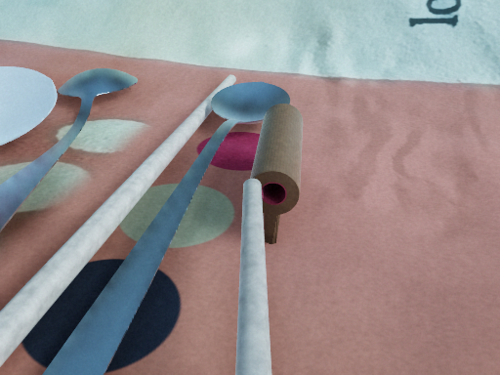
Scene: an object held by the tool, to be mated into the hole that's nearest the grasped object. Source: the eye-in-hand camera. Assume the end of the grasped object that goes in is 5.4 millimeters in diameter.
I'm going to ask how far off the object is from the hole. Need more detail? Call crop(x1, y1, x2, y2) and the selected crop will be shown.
crop(200, 110, 350, 260)
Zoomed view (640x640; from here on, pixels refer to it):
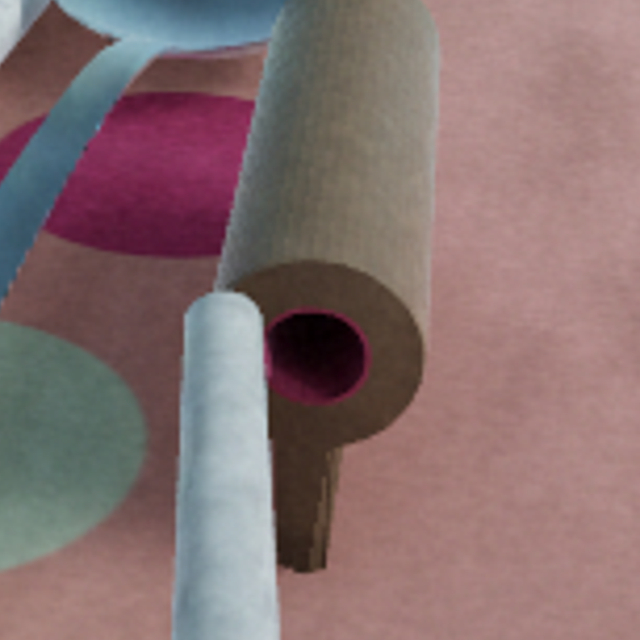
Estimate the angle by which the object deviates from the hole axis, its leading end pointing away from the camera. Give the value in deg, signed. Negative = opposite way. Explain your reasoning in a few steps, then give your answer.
If it were straight, the object would be seen about 31° from end-on
It's seen about 33° from end-on
Its back end leans 33 - 31 = 2° away from the camera, so its leading end points towards the camera
So: -2
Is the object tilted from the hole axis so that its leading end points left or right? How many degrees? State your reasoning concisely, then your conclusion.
Leading end at [223, 315]
20 mm back along its center line: [224, 525]
If it were straight, that would be at [181, 509]
The difference has a component of 44.9 px right
At about 19.22 px/mm, that's 44.9 / 19.22 = 2.3 mm
Its back end leans asin(2.3 / 20) = 7° that way, so its leading end points left
So: left, 7 degrees
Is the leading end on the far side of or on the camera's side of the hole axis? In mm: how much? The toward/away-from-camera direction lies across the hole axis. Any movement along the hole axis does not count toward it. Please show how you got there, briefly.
Leading end at [223, 315], hole at [313, 356]
Gap along the axis ≈ 4.2 mm
Pushed straight in, it lands at [230, 280]
Its miss has a component of 61.3 px towards the camera
Scale that way ≈ 13.72 px/mm
Offset = 61.3 / 13.72 = 4.5 mm
So: camera's side, 4.5 mm
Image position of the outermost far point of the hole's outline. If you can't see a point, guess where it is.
[305, 400]
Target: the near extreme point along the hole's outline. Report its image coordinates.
[322, 312]
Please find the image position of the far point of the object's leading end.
[218, 347]
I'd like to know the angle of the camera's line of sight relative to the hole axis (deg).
32 degrees
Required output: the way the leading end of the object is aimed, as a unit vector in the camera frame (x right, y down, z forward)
[0.00, -0.55, 0.83]
